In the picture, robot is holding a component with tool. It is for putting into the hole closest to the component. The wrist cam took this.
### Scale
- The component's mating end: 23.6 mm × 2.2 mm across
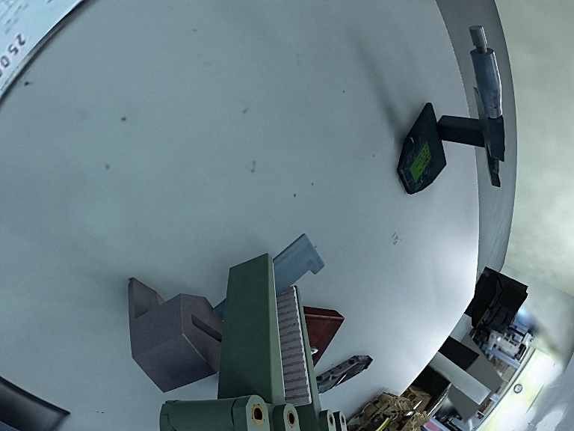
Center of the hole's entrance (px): [209, 331]
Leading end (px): [223, 321]
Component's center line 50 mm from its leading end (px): [294, 266]
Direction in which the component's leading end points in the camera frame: [-0.78, 0.61, -0.16]
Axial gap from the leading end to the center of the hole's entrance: 1.3 mm
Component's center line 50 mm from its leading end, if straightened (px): [302, 277]
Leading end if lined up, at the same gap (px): [211, 330]
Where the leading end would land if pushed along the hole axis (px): [222, 321]
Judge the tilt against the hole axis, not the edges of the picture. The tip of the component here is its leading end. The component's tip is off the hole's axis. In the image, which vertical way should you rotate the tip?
Up
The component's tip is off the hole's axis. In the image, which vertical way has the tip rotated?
Down
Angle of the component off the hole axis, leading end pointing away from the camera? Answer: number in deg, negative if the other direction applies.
-7.1
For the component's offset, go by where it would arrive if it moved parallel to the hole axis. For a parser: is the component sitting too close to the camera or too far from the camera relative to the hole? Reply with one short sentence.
It is too far from the camera.
